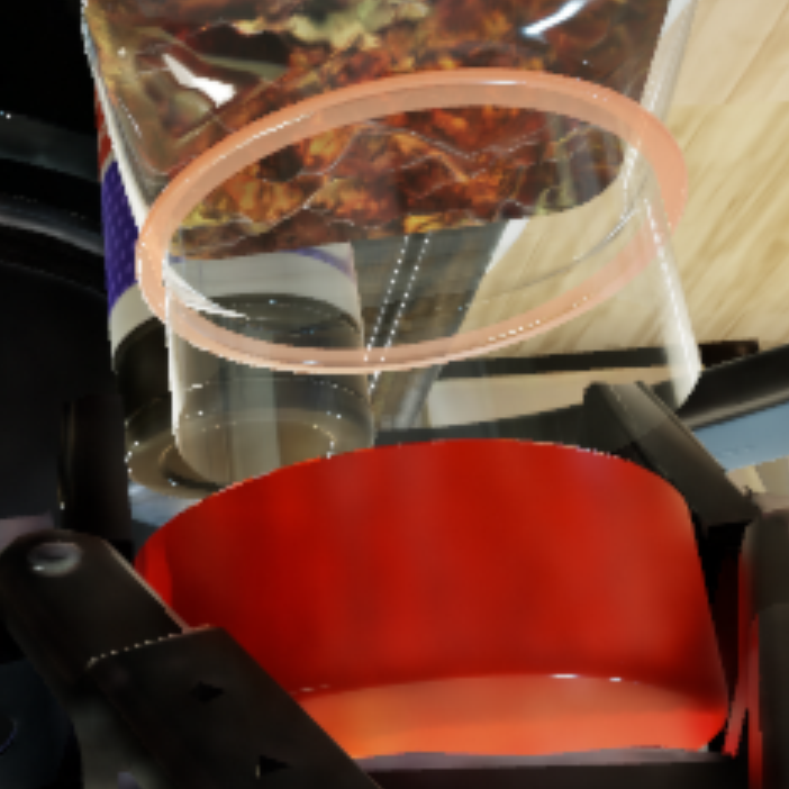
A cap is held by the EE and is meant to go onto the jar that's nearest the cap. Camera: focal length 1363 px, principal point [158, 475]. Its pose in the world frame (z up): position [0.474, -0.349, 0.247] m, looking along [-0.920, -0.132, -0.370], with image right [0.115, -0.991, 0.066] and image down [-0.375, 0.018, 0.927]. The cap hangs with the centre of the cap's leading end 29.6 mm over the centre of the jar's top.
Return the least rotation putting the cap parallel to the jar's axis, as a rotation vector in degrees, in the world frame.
[2, -4, 0]

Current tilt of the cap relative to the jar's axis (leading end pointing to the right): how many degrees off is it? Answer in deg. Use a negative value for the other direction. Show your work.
Leading end at [402, 566]
10 mm back along its center line: [415, 659]
If it were straight, that would be at [415, 661]
The difference has a component of 0.3 px to the left
At about 10.21 px/mm, that's 0.3 / 10.21 = 0.0 mm
Its rear end leans asin(0.0 / 10) = 0° that way
Final answer: 0

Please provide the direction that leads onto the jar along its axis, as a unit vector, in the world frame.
[0.00, 0.00, -1.00]

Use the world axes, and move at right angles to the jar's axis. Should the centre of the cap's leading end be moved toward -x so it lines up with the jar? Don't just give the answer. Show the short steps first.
Move to the right ≈ 4.8 mm, along [0.33, -0.94, 0.00]
Move away from the viewer ≈ -10.1 mm, along [-0.94, -0.33, 0.00]
x: 4.8 × 0.33 + -10.1 × -0.94 = 11.1 mm
Final answer: No

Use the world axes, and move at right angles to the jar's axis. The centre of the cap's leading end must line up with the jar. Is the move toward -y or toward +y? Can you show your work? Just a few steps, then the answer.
Move to the right ≈ 4.8 mm, along [0.33, -0.94, 0.00]
Move away from the viewer ≈ -10.1 mm, along [-0.94, -0.33, 0.00]
y: 4.8 × -0.94 + -10.1 × -0.33 = -1.2 mm
Final answer: -y

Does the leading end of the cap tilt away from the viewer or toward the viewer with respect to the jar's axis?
Away

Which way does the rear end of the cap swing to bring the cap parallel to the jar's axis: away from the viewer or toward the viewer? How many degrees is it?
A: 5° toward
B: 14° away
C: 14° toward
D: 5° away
D

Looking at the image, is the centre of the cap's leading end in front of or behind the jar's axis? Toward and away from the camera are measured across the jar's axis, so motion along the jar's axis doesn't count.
Behind

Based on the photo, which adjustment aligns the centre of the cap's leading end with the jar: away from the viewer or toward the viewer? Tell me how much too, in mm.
Toward, 10.1 mm

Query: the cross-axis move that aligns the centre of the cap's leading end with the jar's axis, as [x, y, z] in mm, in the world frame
[11.1, -1.2, 0.0]
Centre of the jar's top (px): [406, 258]
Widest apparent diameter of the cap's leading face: 562 px
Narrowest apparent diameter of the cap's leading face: 209 px
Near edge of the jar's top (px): [387, 93]
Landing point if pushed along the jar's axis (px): [366, 310]
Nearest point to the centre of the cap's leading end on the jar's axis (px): [447, 528]
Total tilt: 5°
